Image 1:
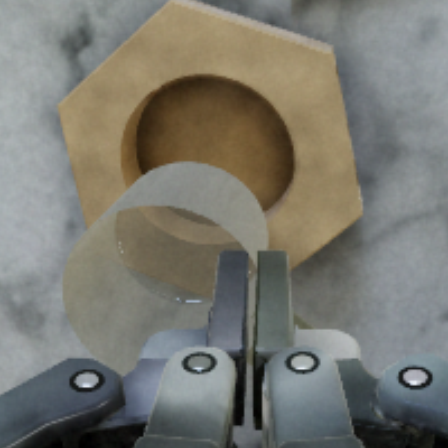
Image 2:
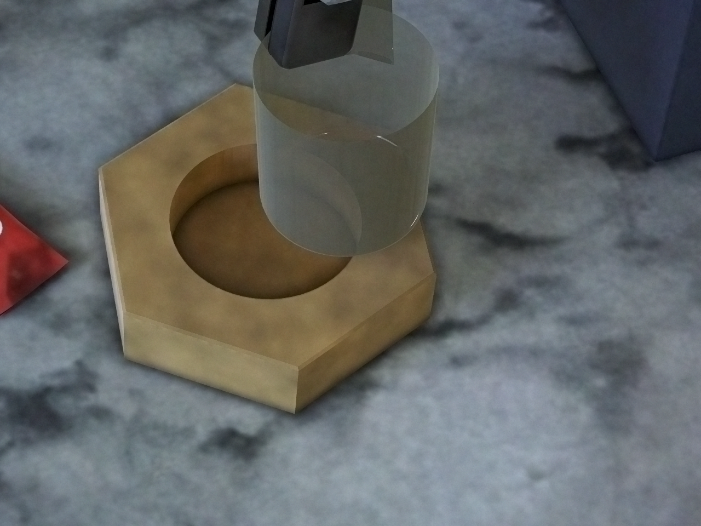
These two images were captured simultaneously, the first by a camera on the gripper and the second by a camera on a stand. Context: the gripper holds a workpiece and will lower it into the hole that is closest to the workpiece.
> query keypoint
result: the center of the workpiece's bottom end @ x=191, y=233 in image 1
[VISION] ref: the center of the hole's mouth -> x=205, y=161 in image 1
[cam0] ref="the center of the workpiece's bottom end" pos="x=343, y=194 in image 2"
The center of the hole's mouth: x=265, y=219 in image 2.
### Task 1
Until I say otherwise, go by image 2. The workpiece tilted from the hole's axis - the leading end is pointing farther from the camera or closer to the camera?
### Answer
Closer
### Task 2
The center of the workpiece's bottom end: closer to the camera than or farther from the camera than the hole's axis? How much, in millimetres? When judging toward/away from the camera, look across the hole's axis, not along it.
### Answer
Farther, 8 mm
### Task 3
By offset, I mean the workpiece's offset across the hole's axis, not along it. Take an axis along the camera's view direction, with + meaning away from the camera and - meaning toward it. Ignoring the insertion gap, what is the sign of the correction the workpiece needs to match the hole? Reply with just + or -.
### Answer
-
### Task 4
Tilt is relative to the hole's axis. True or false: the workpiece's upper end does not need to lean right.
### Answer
false
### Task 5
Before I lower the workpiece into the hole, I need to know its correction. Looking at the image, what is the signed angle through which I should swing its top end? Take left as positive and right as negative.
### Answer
-3°
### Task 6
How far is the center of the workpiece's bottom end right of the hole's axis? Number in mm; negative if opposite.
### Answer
20
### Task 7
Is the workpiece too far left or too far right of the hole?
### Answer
right
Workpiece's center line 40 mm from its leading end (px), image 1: x=166, y=288
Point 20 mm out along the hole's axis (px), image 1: x=191, y=181
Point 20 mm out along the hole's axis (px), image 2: x=268, y=172
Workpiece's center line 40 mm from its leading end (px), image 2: x=345, y=91
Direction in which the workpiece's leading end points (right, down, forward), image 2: [-0.01, 0.61, 0.79]
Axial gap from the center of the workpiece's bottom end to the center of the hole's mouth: 3 mm
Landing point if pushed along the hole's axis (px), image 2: x=342, y=200
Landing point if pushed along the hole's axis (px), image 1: x=193, y=230
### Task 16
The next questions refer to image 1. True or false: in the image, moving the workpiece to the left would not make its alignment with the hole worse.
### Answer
False
